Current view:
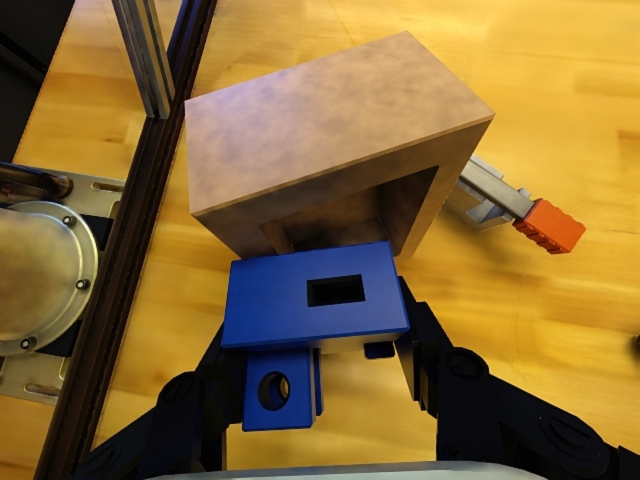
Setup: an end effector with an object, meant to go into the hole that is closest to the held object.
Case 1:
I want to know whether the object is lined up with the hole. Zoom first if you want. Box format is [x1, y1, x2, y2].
[70, 90, 460, 480]
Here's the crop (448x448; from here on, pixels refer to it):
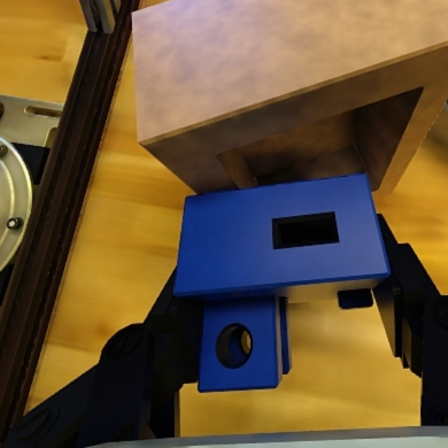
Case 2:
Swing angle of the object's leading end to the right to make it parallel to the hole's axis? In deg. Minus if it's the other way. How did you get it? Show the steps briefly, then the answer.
Leading end at (288, 220)
50 mm back along its center line: (298, 350)
If it were straight, that would be at (328, 343)
The difference has a component of 29.3 px to the left
At about 2.68 px/mm, that's 29.3 / 2.68 = 10.9 mm
Its rear end leans asin(10.9 / 50) = 13° that way, so its leading end points to the right
=> -13
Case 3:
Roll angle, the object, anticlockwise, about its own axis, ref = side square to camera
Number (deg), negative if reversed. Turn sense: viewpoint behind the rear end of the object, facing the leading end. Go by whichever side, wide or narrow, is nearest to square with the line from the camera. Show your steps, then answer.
Across its leading end, its midline runs from (223, 228) to (357, 212)
Square to the camera, that would run from (221, 225) to (355, 215)
So it's rolled about 7° anticlockwise
=> +7
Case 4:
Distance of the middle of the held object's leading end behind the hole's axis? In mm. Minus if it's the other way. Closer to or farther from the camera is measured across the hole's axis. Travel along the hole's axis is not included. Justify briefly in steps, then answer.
Leading end at (288, 220), hole at (322, 178)
Gap along the axis ≈ 9.1 mm
Pushed straight in, it lands at (283, 202)
Its miss has a component of 9.9 px away from the viewer
Scale that way ≈ 0.85 px/mm
Offset = 9.9 / 0.85 = 11.6 mm
=> +11.6
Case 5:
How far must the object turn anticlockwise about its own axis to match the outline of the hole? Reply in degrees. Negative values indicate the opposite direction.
-1
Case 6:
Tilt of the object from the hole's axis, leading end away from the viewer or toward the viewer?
Away
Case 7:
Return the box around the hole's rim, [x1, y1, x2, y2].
[214, 85, 425, 227]
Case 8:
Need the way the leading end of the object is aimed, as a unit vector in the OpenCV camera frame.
[-0.07, -0.87, 0.49]
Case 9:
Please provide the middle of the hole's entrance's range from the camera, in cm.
11.8 cm
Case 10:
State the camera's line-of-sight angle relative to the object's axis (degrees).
71
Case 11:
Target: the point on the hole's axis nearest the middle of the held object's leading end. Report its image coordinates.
(330, 196)
